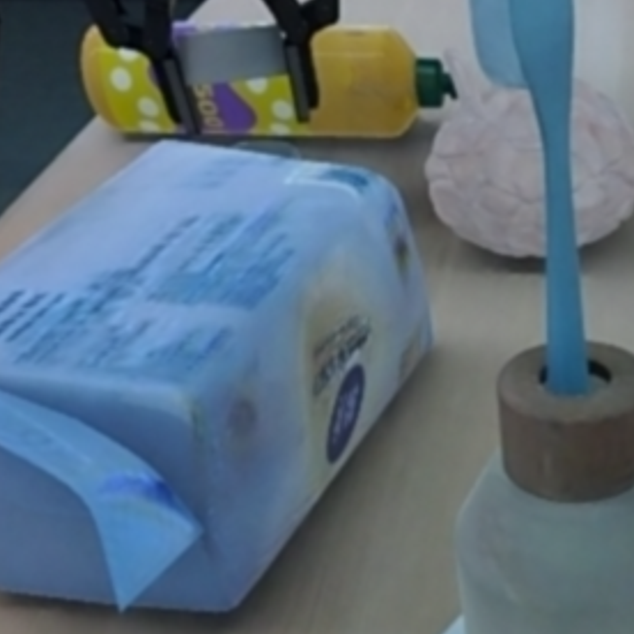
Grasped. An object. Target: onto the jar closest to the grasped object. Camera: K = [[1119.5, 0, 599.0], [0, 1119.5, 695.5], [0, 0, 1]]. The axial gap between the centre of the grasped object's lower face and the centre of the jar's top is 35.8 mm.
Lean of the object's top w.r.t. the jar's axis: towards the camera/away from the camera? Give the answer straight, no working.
away
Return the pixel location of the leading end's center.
(239,79)
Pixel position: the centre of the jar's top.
(257,154)
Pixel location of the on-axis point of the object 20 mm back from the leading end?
(229,35)
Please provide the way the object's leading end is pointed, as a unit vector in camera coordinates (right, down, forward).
[0.09, 0.85, 0.52]
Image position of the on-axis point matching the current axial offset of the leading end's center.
(243,82)
